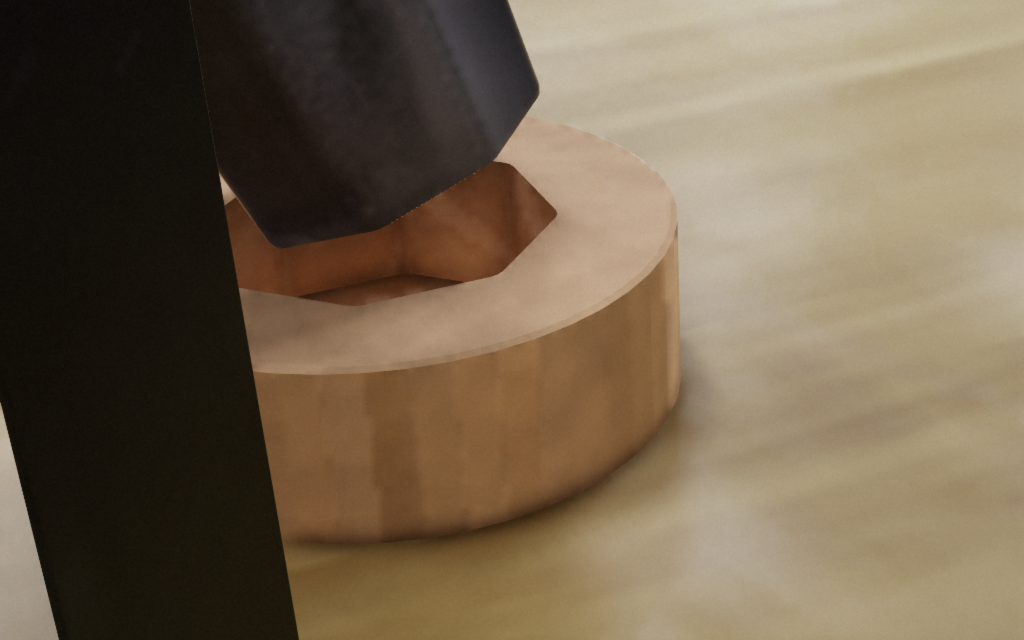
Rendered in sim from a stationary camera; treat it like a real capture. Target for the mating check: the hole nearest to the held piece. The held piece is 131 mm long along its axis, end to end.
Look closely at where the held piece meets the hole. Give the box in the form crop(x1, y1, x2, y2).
crop(10, 0, 640, 630)
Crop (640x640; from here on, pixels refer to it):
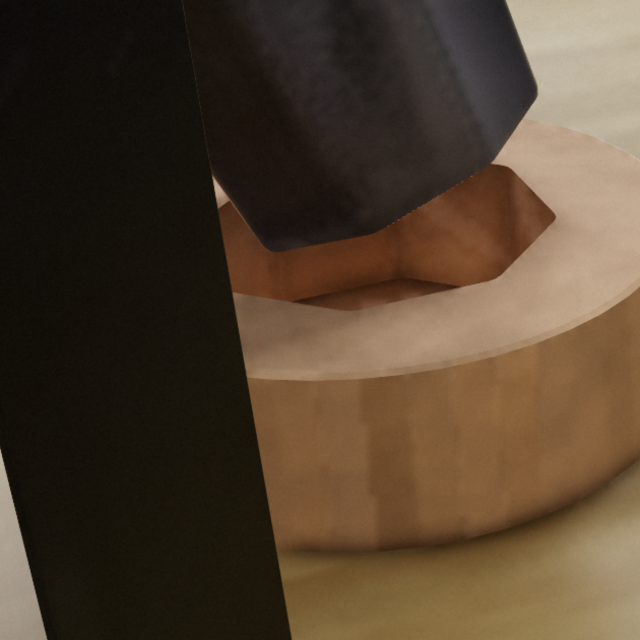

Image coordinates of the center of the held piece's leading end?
(390, 158)

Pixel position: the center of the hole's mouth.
(371, 224)

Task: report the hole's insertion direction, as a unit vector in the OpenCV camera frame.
[0.06, 0.88, 0.47]

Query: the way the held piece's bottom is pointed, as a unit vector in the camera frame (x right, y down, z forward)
[0.42, 0.79, 0.46]

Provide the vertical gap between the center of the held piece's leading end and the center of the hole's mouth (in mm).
9.2 mm

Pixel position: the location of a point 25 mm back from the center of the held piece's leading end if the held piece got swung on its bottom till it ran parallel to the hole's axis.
(375, 9)

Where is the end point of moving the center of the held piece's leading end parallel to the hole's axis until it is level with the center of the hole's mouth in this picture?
(395, 210)

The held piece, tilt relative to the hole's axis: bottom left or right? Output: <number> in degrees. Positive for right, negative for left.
+21

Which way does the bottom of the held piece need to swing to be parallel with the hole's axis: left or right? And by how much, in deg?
left, 21°

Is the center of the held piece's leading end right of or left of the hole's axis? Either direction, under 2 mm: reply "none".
right

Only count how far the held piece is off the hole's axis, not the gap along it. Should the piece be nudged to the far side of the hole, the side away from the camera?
No

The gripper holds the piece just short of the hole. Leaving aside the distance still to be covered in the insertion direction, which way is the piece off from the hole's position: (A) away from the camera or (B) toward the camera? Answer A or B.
A
